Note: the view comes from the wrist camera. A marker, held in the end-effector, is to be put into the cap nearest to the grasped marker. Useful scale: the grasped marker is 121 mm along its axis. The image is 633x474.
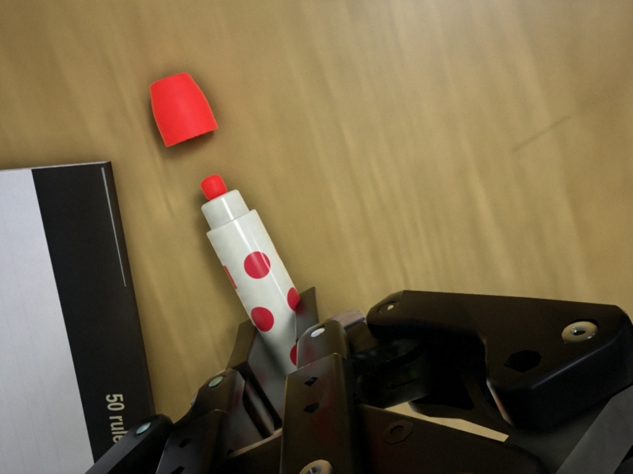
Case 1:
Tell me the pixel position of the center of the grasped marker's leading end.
(208, 177)
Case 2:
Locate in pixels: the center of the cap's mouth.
(192, 137)
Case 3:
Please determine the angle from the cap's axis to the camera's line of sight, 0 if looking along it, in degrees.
89
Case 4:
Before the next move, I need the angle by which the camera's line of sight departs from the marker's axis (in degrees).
84
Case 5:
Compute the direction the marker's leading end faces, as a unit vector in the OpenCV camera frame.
[-0.44, -0.89, -0.08]
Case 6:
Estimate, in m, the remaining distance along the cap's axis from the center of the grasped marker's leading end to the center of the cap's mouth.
0.0130 m
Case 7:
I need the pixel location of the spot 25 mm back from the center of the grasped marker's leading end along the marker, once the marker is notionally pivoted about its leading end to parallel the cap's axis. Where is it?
(238, 250)
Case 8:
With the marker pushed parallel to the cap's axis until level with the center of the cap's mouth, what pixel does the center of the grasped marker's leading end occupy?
(192, 137)
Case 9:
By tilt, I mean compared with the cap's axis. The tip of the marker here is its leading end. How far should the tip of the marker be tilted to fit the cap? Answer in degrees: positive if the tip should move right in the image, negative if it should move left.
+5°
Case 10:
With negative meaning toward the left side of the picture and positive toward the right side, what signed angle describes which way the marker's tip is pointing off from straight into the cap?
-5°
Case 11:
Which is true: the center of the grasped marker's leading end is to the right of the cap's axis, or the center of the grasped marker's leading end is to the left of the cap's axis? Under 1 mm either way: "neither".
neither
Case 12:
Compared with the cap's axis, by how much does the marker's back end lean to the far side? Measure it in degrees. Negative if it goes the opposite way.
-9
